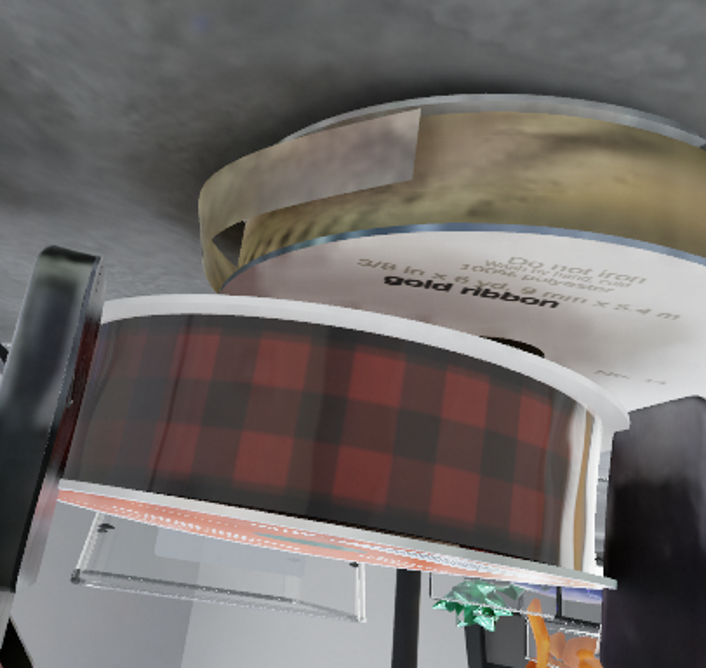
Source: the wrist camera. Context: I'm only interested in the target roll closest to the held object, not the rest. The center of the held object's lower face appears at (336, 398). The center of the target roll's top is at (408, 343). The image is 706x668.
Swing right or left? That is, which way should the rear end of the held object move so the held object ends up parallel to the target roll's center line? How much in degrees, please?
1 degree right
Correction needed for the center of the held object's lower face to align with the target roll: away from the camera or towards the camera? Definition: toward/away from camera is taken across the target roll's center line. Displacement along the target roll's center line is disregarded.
towards
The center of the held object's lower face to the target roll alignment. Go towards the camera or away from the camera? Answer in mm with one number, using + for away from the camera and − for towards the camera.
-3.8
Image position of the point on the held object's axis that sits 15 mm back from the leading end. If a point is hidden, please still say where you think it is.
(322, 480)
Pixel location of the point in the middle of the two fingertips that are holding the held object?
(416, 276)
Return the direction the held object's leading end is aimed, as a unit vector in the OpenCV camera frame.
[0.16, -0.94, 0.30]
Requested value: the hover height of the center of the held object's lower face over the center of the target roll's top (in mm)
11.0
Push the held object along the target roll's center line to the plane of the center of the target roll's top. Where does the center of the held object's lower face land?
(344, 341)
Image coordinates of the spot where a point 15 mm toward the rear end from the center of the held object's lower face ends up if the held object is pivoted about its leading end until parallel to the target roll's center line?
(324, 480)
